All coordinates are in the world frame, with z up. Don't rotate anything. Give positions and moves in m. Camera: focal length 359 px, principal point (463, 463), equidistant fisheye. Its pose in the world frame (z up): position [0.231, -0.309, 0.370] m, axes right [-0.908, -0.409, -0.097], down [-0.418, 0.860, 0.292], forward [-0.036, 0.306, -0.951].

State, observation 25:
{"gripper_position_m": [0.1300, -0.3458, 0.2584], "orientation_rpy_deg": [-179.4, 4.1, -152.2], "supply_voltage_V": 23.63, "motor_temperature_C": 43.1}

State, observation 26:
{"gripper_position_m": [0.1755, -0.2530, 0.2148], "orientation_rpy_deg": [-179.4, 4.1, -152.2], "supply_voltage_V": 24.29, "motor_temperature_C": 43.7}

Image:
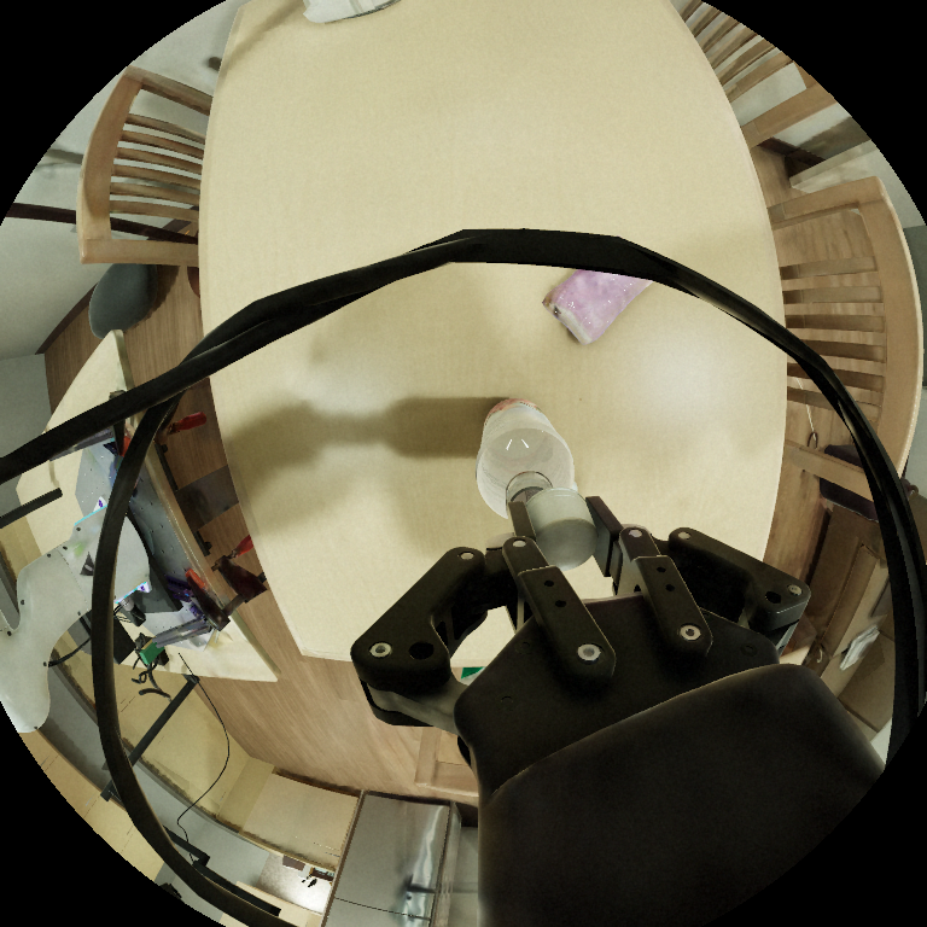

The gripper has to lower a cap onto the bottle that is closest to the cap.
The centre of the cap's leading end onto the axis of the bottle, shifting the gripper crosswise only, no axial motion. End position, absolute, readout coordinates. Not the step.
[0.1833, -0.2473, 0.2148]

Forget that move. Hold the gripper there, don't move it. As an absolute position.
[0.1755, -0.2530, 0.2148]

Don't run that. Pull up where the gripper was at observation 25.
[0.1300, -0.3458, 0.2584]
